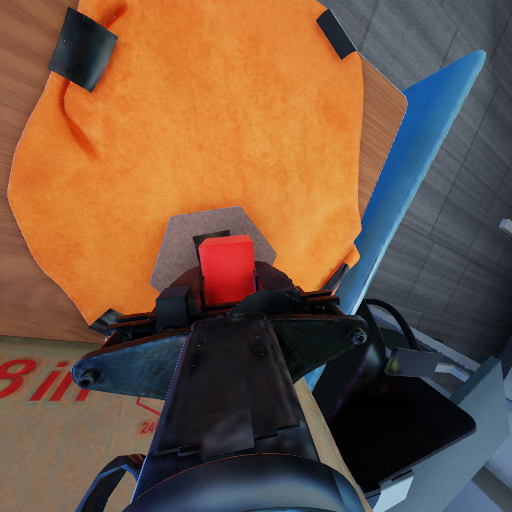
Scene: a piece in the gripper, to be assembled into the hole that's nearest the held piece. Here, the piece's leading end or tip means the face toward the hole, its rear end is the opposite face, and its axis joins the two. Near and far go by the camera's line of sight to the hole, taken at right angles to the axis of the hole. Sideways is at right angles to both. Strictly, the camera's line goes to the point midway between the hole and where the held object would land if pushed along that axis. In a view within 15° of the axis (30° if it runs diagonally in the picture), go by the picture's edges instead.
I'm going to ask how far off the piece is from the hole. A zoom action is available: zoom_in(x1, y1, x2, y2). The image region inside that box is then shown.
zoom_in(160, 190, 330, 360)
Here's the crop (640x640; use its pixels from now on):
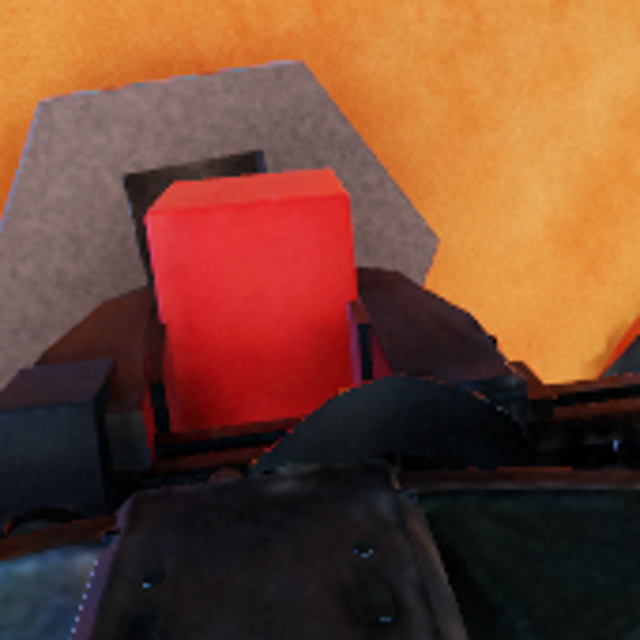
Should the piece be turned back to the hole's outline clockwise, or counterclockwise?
counterclockwise
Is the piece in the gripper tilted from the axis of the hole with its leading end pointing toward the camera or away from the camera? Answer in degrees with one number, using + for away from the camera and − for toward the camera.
+5
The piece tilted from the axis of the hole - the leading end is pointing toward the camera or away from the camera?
away
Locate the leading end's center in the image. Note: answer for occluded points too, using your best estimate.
(269, 326)
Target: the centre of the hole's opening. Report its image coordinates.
(221, 292)
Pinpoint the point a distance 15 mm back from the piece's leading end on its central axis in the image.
(269, 356)
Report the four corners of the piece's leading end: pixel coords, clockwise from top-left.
(170, 182), (332, 167), (357, 453), (211, 473)
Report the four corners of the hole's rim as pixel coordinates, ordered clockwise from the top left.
(121, 175), (263, 148), (307, 393), (181, 428)
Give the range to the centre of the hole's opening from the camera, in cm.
16.4 cm
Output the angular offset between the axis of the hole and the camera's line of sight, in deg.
18 degrees
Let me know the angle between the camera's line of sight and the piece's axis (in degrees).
20 degrees
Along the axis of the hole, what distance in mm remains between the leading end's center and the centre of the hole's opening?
Can't tell exactly at this size: probably 23 to 40 mm. A closer look would settle it.
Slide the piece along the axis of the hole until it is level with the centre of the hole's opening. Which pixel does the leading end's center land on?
(247, 288)
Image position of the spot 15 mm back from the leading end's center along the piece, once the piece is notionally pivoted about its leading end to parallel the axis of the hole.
(286, 355)
